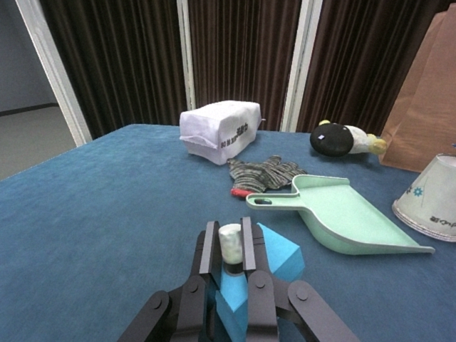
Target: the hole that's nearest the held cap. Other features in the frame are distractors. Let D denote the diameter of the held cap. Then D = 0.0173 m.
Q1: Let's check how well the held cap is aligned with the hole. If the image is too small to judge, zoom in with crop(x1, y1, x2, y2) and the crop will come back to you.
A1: crop(180, 210, 280, 310)
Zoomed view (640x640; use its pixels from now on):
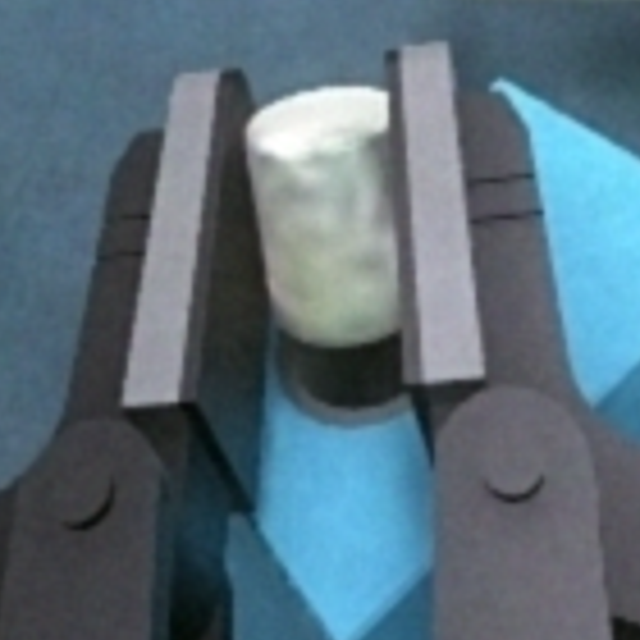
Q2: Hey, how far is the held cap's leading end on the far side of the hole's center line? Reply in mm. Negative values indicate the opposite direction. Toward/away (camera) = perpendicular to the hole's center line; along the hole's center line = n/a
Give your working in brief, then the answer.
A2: Leading end at [353, 304], hole at [369, 333]
Gap along the axis ≈ 5.1 mm
Pushed straight in, it lands at [367, 337]
Its miss has a component of 2.1 px nearer to the camera
Scale that way ≈ 7.2 px/mm
Offset = 2.1 / 7.2 = 0.3 mm
=> -0.3
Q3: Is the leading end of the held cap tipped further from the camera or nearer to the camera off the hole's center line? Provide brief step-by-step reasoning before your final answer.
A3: If it were straight, the held cap would be seen about 45° from end-on
It's seen about 62° from end-on
Its back end leans 62 - 45 = 17° further from the camera, so its leading end points nearer to the camera
=> Nearer
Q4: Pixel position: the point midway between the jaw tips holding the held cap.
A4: [327, 161]
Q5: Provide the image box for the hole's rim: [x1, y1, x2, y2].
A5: [293, 266, 448, 408]
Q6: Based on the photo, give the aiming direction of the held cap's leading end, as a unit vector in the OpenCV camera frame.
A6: [0.16, 0.99, 0.04]
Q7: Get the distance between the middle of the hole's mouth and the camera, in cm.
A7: 14.5 cm
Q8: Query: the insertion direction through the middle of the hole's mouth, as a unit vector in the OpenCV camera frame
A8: [0.33, 0.88, 0.35]
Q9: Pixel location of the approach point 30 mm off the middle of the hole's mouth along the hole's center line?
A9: [279, 128]
